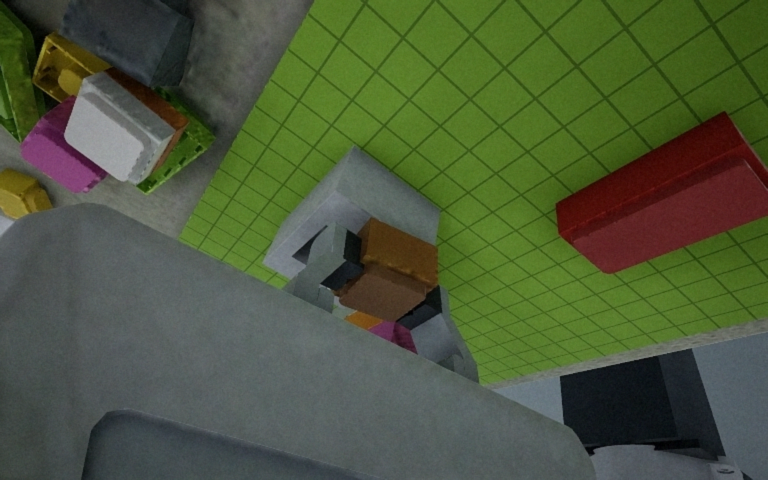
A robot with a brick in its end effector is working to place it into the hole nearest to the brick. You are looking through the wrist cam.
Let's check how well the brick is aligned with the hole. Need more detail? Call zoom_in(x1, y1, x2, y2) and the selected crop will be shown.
zoom_in(240, 30, 580, 370)
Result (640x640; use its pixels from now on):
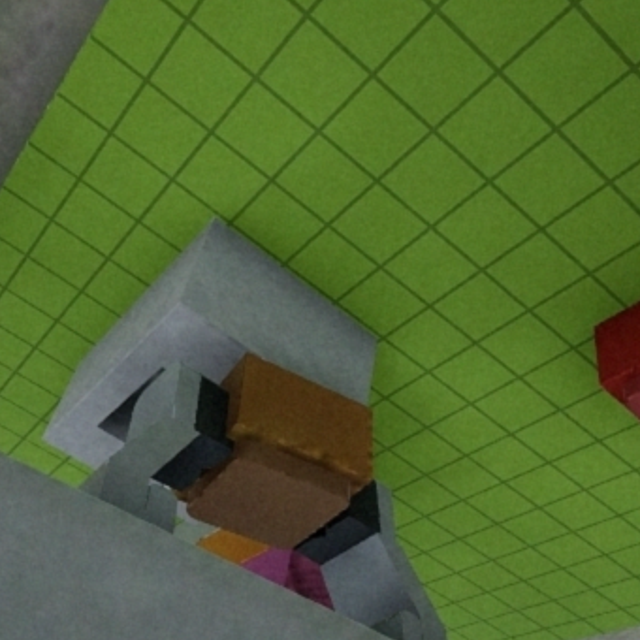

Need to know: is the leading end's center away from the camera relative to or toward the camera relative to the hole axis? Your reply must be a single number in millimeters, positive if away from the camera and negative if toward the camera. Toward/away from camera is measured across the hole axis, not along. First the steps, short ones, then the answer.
Leading end at (274, 418), hole at (184, 433)
Gap along the axis ≈ 3.9 mm
Pushed straight in, it lands at (277, 405)
Its miss has a component of 54.0 px toward the camera
Scale that way ≈ 2.53 px/mm
Offset = 54.0 / 2.53 = 21.3 mm
Final answer: -21.3

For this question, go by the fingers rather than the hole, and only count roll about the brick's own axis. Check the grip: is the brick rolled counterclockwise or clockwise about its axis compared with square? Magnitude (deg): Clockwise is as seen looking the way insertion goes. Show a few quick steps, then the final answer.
Across its leading end, its midline runs from (212, 391) to (333, 443)
Square in the fingers, that would run from (218, 385) to (325, 448)
So it's rolled about 10° counterclockwise
Final answer: Counterclockwise, 10 degrees

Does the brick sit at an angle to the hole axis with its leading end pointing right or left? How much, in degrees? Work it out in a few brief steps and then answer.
Leading end at (274, 418)
20 mm back along its center line: (267, 493)
If it were straight, that would be at (255, 491)
The difference has a component of 11.6 px right
At about 4.77 px/mm, that's 11.6 / 4.77 = 2.4 mm
Its tail end leans asin(2.4 / 20) = 7° that way, so its leading end points left
Final answer: Left, 7 degrees

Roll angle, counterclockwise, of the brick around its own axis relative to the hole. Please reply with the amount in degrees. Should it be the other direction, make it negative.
7

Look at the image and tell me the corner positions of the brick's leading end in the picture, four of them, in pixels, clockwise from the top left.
(247, 350), (373, 408), (297, 474), (181, 428)

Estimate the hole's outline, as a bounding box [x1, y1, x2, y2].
[96, 366, 276, 488]

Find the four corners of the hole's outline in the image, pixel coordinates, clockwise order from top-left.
(96, 426), (161, 366), (276, 440), (202, 488)

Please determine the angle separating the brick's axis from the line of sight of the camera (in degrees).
51 degrees

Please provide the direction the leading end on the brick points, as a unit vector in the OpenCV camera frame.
[0.08, -0.76, 0.65]

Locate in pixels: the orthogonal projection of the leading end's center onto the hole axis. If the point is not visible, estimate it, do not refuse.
(179, 445)
